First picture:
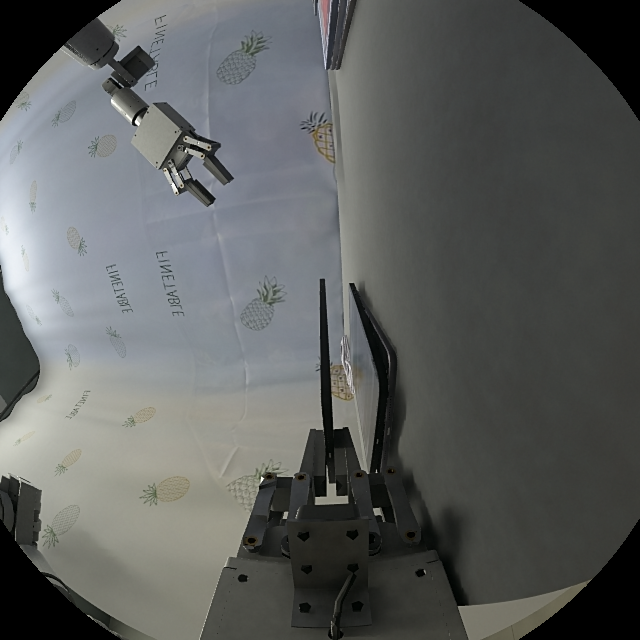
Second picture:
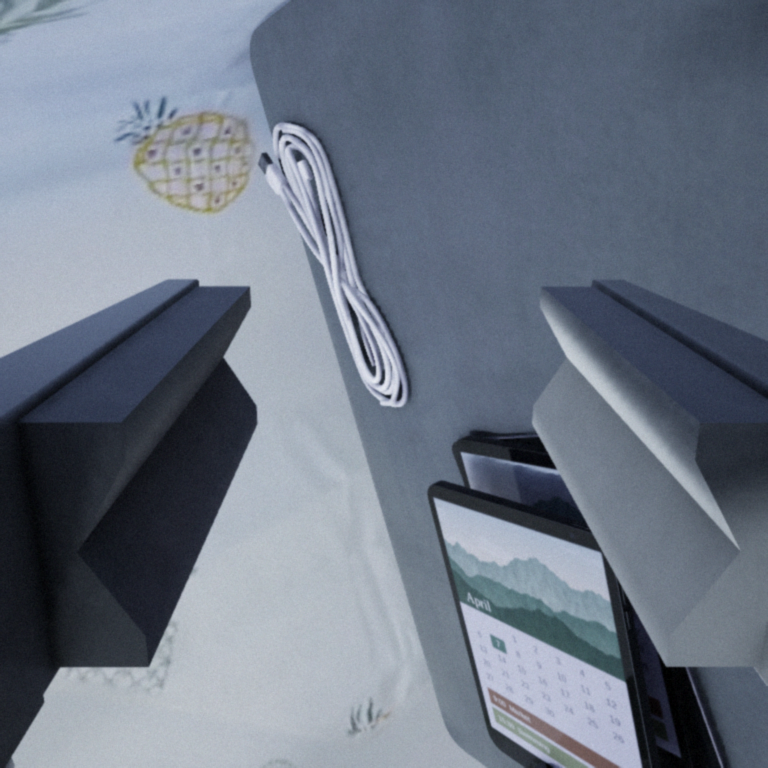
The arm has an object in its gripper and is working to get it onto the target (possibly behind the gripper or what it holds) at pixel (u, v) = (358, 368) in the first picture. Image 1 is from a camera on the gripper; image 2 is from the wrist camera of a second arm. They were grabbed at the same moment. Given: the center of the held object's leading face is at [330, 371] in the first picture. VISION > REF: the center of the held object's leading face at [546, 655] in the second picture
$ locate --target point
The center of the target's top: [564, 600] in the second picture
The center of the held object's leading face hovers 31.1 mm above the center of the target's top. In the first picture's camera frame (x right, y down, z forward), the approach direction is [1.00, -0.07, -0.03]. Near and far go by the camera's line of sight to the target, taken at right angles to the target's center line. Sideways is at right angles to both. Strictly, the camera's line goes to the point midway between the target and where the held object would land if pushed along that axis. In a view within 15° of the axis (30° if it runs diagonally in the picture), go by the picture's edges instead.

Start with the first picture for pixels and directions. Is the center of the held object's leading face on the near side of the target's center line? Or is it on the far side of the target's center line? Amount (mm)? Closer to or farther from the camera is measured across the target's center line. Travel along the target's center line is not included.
Near side, 16.5 mm

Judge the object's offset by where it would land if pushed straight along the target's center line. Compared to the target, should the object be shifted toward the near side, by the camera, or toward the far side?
Toward the far side, 16.5 mm.

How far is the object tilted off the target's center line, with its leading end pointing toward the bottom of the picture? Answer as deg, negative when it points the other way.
1

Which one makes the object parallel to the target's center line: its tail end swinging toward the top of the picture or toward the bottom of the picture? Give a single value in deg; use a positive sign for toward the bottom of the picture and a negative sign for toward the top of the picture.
1

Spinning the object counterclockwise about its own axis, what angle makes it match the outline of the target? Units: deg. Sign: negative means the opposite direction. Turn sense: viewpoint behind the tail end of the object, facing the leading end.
3

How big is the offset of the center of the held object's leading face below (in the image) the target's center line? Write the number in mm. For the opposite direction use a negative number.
0.6
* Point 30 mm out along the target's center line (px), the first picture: [331, 370]
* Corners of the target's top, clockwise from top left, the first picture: [348, 280], [380, 381], [368, 478], [350, 363]
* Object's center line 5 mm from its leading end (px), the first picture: [325, 371]
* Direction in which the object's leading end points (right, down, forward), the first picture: [1.00, -0.06, -0.03]
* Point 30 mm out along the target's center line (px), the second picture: [529, 628]
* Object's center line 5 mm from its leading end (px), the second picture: [540, 660]
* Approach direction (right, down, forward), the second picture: [0.78, -0.36, 0.50]
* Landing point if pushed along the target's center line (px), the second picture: [582, 625]
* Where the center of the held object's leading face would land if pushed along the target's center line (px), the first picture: [360, 369]

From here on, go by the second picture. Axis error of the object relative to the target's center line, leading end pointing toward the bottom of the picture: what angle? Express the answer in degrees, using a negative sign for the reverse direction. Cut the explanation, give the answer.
0

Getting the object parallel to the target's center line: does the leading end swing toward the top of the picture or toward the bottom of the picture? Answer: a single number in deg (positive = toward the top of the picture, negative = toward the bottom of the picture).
0

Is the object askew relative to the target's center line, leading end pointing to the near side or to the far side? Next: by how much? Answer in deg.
Far side, 1 degree

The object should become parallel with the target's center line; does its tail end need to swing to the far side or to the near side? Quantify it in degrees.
Far side, 1 degree
